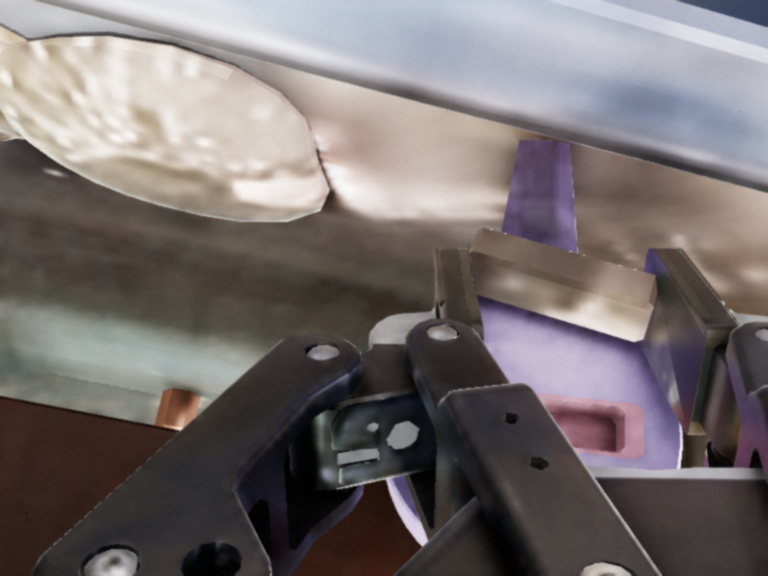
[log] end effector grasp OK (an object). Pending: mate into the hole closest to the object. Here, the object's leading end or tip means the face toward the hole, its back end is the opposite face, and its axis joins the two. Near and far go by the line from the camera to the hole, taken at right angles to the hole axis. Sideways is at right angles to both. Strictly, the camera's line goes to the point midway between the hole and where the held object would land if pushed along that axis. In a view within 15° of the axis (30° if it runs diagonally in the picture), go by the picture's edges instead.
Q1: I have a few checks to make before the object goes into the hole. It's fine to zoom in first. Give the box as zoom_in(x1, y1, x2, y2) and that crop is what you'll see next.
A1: zoom_in(300, 100, 740, 540)
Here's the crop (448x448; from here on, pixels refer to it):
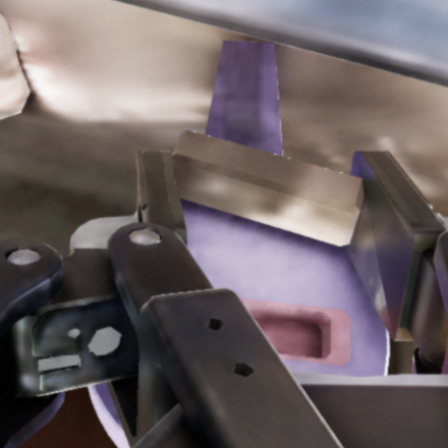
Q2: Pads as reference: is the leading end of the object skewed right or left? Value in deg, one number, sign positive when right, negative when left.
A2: 2
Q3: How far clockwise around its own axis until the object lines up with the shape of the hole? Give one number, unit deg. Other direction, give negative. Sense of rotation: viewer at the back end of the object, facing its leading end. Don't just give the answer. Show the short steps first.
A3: Across its leading end, its midline runs from (175, 182) to (351, 234)
Matched to the hole, that would run from (170, 199) to (353, 216)
So it's rolled about 14° clockwise
Answer: -14
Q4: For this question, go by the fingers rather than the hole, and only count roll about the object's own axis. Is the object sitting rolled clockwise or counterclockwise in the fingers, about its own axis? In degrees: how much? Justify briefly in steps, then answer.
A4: Across its leading end, its midline runs from (175, 182) to (351, 234)
Square in the fingers, that would run from (170, 207) to (352, 207)
So it's rolled about 21° clockwise
Answer: Clockwise, 21°
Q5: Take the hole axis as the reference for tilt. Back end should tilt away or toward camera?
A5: toward
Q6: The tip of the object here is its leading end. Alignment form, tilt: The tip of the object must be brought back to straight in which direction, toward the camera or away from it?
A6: The tip must be brought back 9° away from the camera.
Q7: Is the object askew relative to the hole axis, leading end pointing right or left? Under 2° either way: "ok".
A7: Right
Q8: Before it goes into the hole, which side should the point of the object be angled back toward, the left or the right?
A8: It should be angled back toward the left.
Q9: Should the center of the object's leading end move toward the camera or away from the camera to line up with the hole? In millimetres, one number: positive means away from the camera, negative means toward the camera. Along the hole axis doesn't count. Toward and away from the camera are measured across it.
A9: -25.4
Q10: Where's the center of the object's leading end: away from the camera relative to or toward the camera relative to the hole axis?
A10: Away
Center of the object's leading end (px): (260, 207)
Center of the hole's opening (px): (232, 324)
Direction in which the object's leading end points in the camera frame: [0.04, 0.58, 0.81]
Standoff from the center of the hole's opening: 3.6 mm
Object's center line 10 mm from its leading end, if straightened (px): (267, 186)
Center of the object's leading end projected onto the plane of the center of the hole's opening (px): (258, 214)
